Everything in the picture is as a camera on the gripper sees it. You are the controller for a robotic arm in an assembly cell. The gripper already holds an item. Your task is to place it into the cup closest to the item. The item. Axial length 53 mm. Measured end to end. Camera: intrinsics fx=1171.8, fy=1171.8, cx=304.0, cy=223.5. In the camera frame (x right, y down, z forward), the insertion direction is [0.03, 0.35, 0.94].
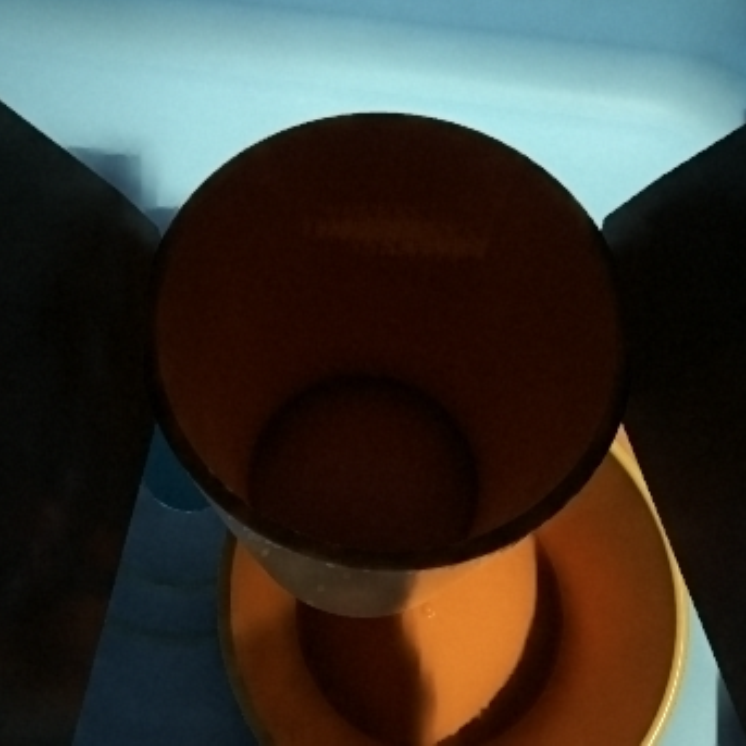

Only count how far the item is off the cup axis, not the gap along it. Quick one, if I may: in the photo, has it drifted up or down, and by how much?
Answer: Up, 12 mm
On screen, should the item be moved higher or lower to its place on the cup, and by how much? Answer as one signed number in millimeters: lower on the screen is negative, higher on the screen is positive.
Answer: -12 mm
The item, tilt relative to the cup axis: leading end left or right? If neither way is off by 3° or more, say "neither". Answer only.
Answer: neither
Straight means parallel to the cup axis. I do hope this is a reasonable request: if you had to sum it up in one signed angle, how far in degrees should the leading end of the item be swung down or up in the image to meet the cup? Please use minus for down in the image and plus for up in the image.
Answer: +8°
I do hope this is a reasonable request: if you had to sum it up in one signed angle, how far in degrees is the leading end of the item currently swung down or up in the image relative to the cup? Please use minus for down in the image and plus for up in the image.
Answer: -8°
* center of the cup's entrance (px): [451, 592]
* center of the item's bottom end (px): [361, 490]
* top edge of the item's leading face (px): [358, 373]
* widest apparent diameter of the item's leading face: 251 px
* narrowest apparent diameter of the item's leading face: 243 px
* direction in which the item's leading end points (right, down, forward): [0.00, 0.47, 0.88]
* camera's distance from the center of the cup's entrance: 15.3 cm
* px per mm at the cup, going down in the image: 8.5
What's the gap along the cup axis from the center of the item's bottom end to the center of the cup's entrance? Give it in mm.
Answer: Unclear from nearly end-on: probably 0 to 14 mm. A side view would help.
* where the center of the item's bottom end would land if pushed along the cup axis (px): [360, 498]
